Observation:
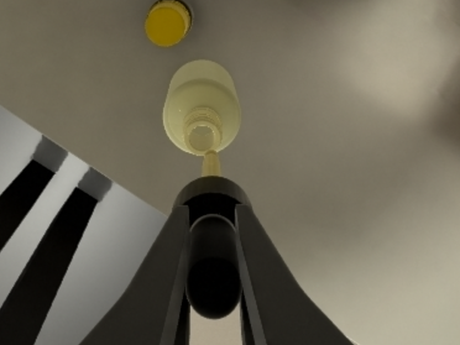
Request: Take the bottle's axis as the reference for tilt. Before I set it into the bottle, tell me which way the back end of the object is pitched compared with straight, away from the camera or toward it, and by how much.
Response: Toward the camera by 9°

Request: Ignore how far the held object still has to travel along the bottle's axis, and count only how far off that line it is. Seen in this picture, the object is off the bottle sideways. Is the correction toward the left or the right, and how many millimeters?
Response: Toward the left, 3.7 mm

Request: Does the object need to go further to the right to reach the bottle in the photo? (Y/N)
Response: N

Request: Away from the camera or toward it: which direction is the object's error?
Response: Away from the camera.

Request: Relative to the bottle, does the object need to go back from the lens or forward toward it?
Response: Forward toward the lens, 4.3 mm.

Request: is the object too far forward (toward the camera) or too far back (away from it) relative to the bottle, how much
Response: too far back, 4.3 mm
